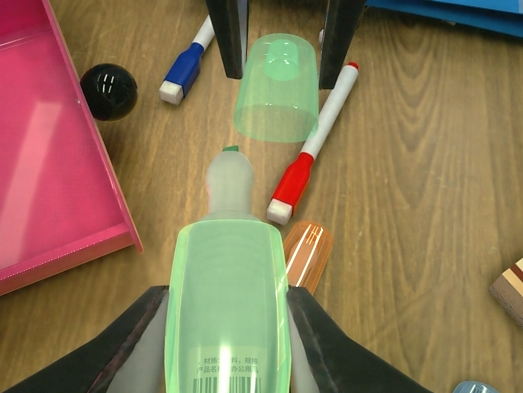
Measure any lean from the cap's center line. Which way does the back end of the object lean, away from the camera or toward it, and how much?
Toward the camera, 4 degrees.
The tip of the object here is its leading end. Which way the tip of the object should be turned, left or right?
It should be turned to the right.
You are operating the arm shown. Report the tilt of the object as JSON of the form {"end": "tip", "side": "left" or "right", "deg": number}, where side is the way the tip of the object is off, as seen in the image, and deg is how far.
{"end": "tip", "side": "left", "deg": 6}
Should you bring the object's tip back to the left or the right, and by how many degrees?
The right, 6°
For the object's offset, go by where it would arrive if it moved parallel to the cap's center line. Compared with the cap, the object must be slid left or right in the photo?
Right
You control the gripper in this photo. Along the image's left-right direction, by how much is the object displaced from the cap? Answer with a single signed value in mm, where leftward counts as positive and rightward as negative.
+11.7 mm
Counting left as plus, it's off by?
11.7 mm
